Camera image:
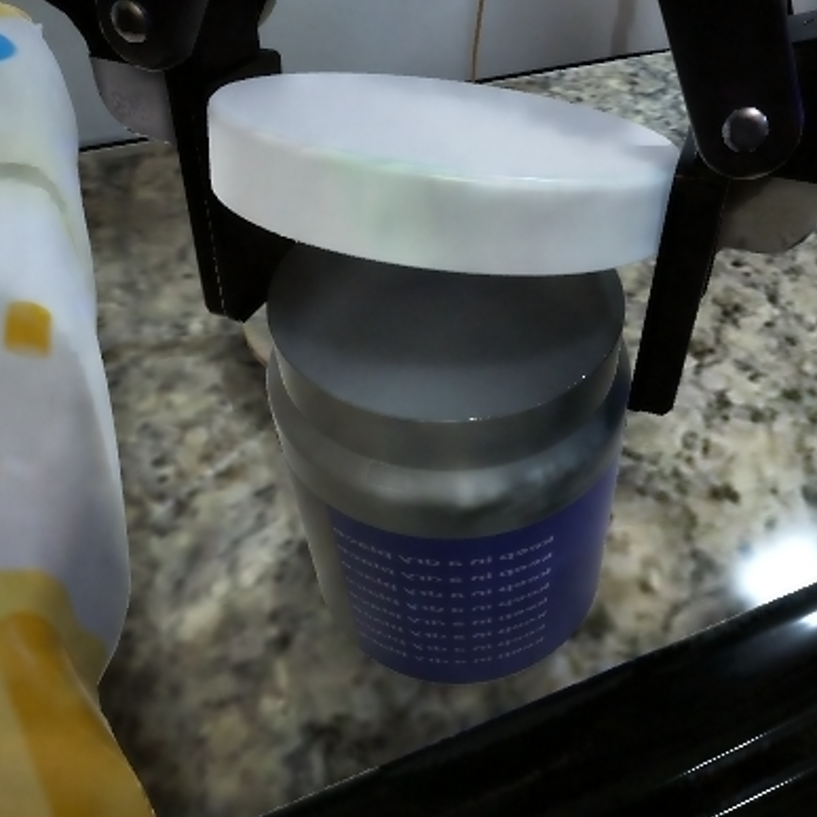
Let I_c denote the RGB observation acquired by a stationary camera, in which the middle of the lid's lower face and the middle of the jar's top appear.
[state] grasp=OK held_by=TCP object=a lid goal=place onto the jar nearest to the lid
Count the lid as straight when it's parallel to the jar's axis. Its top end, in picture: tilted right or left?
right
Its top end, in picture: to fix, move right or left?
left
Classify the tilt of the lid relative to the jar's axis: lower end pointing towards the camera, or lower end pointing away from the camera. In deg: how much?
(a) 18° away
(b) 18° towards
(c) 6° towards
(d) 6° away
b
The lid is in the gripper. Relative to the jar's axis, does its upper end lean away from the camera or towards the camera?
away
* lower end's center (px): (449, 196)
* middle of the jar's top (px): (447, 287)
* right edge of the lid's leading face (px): (667, 220)
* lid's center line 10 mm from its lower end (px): (455, 124)
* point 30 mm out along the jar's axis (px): (444, 110)
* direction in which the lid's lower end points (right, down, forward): [-0.13, 0.85, 0.51]
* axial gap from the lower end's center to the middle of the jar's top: 17.2 mm
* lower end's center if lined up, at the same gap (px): (445, 194)
